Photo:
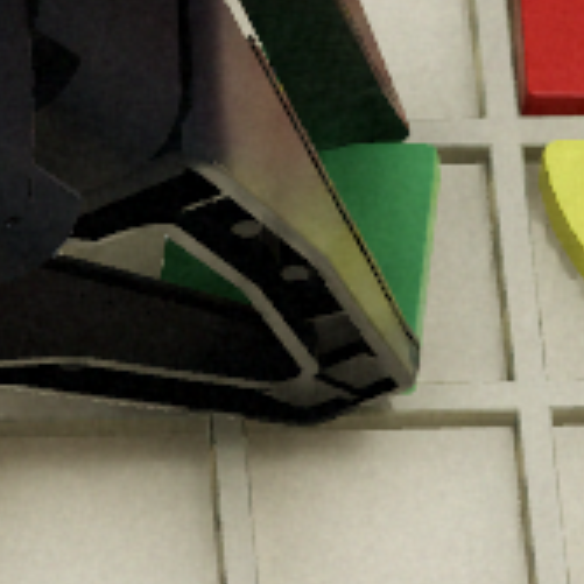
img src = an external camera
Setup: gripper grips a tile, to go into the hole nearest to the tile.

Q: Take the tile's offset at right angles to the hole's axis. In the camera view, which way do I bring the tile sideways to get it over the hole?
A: To the right

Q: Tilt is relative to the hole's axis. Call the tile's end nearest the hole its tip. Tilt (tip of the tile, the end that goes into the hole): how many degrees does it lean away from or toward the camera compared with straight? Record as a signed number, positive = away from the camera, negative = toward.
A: 3°

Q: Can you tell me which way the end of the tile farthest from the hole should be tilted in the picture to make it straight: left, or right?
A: Right

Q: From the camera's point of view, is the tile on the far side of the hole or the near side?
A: The near side

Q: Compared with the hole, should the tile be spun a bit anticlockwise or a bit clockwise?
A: anticlockwise
